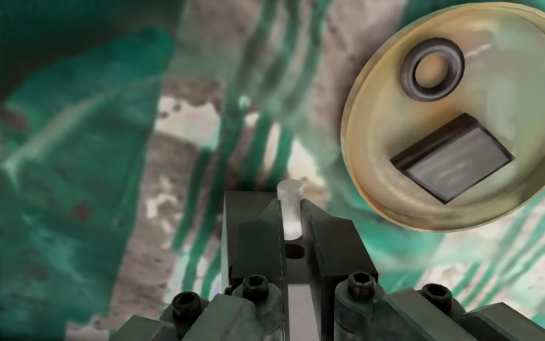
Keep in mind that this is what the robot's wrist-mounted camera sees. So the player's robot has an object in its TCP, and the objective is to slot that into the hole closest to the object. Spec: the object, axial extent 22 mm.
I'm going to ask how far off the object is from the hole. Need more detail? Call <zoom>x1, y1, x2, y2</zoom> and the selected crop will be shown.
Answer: <zoom>200, 130, 340, 270</zoom>
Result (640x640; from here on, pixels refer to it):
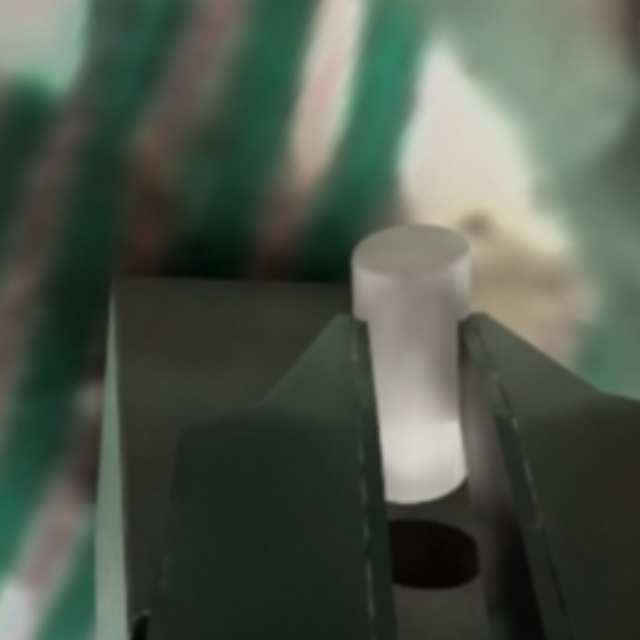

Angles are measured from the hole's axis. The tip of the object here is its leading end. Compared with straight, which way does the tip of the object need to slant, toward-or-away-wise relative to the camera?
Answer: Toward the camera

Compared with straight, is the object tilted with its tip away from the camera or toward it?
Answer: It's tilted with its tip away from the camera.

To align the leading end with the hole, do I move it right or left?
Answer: Right

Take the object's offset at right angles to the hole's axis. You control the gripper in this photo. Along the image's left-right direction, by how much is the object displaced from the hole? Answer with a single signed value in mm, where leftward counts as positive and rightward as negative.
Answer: +1.8 mm

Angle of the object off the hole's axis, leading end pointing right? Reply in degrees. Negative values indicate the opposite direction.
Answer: 11

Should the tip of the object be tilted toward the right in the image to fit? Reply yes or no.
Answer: no

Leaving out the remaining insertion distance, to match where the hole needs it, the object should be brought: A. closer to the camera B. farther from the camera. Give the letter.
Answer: B

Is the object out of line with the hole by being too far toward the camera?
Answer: Yes
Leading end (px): (413, 474)
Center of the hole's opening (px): (420, 552)
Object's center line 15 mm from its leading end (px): (402, 325)
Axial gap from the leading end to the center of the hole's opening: 10.2 mm
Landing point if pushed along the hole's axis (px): (397, 569)
